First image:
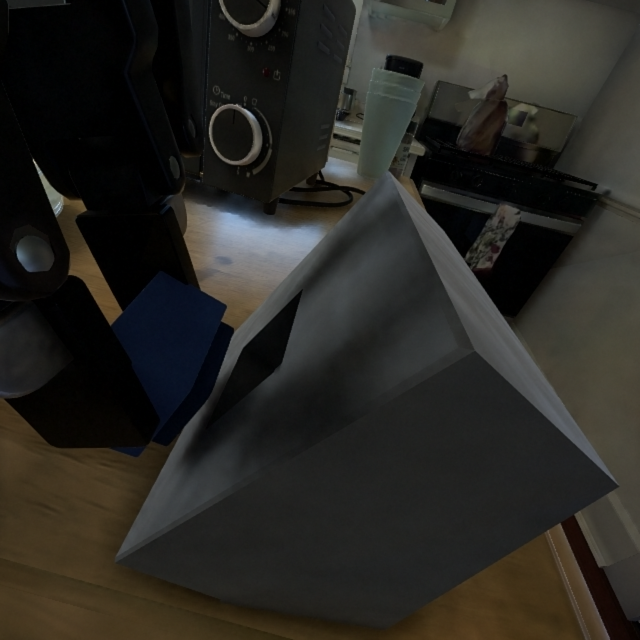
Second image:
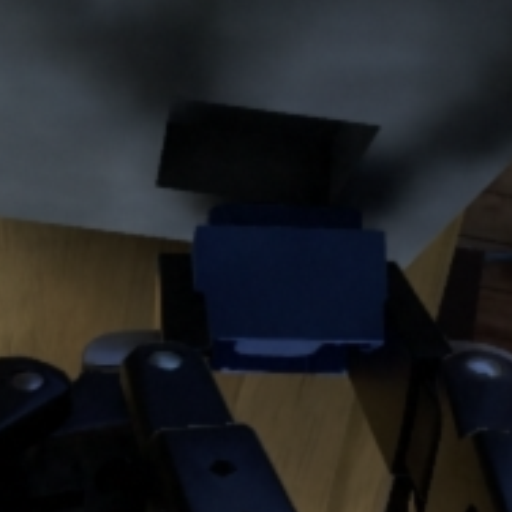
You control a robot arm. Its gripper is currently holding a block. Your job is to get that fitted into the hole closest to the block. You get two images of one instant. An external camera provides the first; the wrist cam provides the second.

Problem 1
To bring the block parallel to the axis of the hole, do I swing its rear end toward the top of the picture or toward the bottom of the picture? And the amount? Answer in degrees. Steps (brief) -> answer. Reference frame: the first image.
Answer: Leading end at (202, 384)
10 mm back along its center line: (166, 368)
If it were straight, that would be at (169, 364)
The difference has a component of 4.3 px toward the bottom of the picture
At about 4.13 px/mm, that's 4.3 / 4.13 = 1.0 mm
Its rear end leans asin(1.0 / 10) = 6° that way, so its leading end points toward the top of the picture
Final answer: 6° up
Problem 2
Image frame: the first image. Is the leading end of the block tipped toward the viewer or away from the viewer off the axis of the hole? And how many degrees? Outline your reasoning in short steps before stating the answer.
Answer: If it were straight, the block would be seen about 82° from end-on
It's seen about 81° from end-on
Its rear end leans 82 - 81 = 1° toward the viewer, so its leading end points away from the viewer
Final answer: 1° away
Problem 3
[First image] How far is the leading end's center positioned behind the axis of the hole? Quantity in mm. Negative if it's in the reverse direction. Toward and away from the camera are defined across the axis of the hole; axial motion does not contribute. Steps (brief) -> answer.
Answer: The first image: leading end at (202, 384), hole at (257, 354)
The second image: leading end at (276, 230), hole at (257, 159)
Let g be the gap along the axis, d the offset away from the first image's camera, and s the offset downward in the first image
s ≈ 14.1 mm
In the first image it looks 7.4 mm out along the axis: 0.97 g + 0.23 d - 0.02 s = 7.4
In the second image it looks 4.4 mm across the axis (right is positive): -0.77 d + 0.64 s = 4.4
Solving: g = 6.5 mm, d = 6.0 mm
Final answer: 6.0
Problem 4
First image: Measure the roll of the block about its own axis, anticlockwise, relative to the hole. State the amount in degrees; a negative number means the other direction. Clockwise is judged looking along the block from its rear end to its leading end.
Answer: 3
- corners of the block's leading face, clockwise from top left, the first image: (237, 324), (210, 397), (164, 451), (197, 375)
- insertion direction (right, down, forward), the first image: [0.75, 0.58, 0.32]
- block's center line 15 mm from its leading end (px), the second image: (277, 309)
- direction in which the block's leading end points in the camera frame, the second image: [0.03, -0.97, 0.25]
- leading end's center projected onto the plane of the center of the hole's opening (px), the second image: (279, 197)
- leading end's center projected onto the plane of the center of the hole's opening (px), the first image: (223, 396)
